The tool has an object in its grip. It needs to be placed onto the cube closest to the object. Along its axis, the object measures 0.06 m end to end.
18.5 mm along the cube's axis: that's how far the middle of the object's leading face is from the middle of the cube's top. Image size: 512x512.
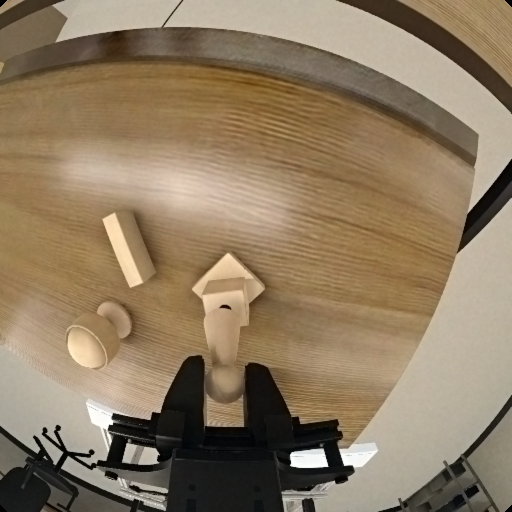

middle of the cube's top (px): (225, 310)
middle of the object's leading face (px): (222, 322)
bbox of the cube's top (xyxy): [200, 289, 249, 329]
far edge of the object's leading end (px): (218, 336)
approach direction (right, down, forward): [-0.01, -0.24, 0.97]
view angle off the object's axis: 39.2 degrees
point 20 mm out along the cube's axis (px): (222, 324)
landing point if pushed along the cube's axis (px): (225, 310)

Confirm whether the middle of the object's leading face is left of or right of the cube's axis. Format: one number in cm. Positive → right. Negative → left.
-0.01

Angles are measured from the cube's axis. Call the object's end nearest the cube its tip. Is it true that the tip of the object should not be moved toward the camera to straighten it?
Yes

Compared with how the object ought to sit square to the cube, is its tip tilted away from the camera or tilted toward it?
Toward it
